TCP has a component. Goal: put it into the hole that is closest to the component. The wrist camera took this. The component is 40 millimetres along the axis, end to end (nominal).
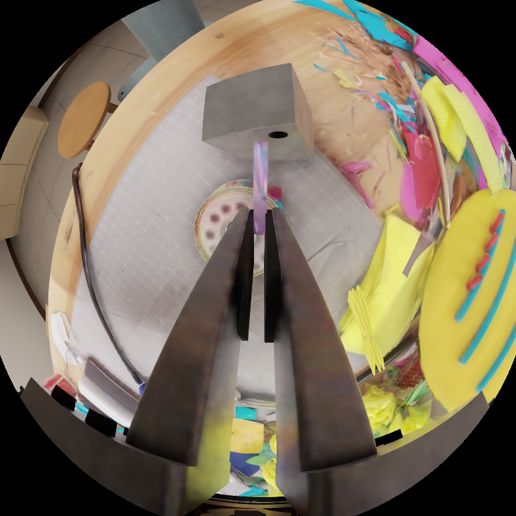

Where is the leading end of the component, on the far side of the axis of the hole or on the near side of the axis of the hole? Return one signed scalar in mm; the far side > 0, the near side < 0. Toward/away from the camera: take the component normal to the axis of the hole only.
-2.6
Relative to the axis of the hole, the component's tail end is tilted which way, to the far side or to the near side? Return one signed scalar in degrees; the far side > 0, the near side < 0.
14
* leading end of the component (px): [260, 142]
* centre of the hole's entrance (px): [278, 135]
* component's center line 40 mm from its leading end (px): [260, 231]
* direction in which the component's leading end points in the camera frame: [0.01, -0.88, -0.47]
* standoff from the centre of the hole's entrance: 4.4 mm
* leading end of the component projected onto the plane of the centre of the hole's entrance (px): [260, 132]
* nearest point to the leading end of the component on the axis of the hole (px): [278, 144]
